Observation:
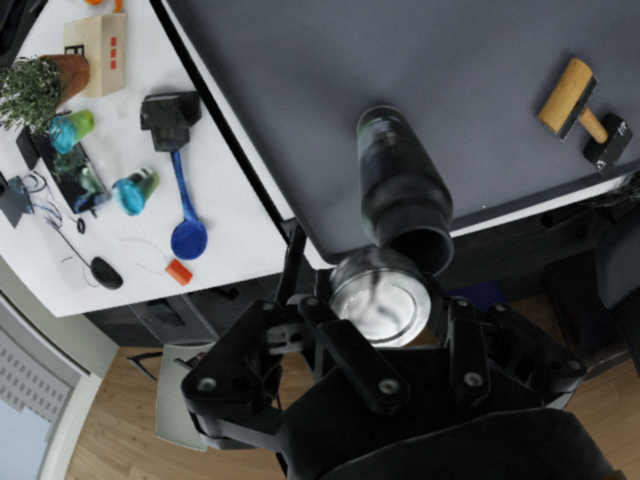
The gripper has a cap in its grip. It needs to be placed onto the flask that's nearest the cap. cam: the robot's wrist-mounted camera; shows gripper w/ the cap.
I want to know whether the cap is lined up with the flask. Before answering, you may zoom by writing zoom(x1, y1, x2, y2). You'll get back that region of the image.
zoom(260, 150, 540, 430)
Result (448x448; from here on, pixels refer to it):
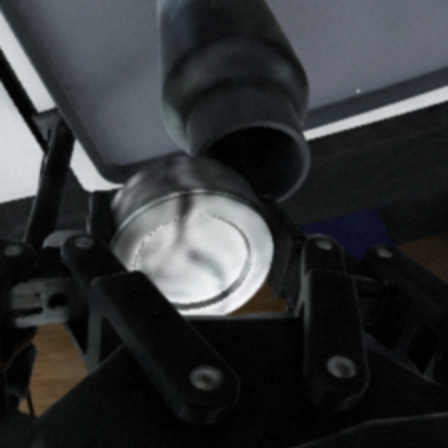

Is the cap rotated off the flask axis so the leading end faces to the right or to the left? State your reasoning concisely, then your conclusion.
Leading end at (183, 226)
20 mm back along its center line: (192, 259)
If it were straight, that would be at (185, 271)
The difference has a component of 8.8 px to the right
At about 3.04 px/mm, that's 8.8 / 3.04 = 2.9 mm
Its back end leans asin(2.9 / 20) = 8° that way, so its leading end points to the left
So: left

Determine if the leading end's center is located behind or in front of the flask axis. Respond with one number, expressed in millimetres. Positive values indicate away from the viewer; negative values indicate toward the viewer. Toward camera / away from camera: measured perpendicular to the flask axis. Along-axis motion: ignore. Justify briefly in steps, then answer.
Leading end at (183, 226), flask at (252, 170)
Gap along the axis ≈ 22.6 mm
Pushed straight on, it lands at (181, 182)
Its miss has a component of 1.9 px away from the viewer
Scale that way ≈ 1.85 px/mm
Offset = 1.9 / 1.85 = 1.0 mm
So: 1.0

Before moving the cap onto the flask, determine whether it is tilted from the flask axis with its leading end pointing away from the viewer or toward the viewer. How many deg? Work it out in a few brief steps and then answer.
If it were straight, the cap would be seen about 49° from end-on
It's seen about 34° from end-on
Its back end leans 49 - 34 = 15° toward the viewer, so its leading end points away from the viewer
So: 15° away

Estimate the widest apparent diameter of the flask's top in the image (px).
122

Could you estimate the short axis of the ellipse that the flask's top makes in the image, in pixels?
90

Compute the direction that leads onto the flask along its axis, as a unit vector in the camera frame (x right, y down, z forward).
[0.10, -0.63, 0.77]

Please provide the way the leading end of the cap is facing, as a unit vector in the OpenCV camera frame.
[0.03, -0.39, 0.92]

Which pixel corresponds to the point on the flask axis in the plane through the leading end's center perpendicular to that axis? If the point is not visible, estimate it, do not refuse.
(261, 213)
